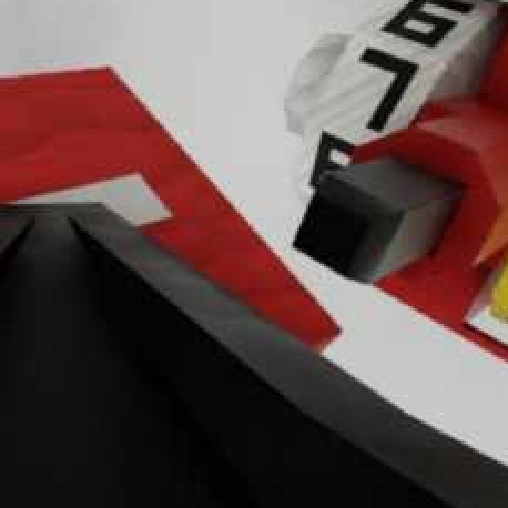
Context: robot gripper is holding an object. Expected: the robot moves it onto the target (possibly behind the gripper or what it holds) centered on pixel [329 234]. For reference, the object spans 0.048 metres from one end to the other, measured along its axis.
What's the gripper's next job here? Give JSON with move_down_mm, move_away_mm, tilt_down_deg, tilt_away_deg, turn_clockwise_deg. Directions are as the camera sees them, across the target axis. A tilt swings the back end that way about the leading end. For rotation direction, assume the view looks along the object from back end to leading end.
{"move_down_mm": 6.1, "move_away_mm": -4.0, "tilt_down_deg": 1, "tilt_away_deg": -7, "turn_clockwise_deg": -13}
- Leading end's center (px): (175, 236)
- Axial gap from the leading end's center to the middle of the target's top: 25.7 mm
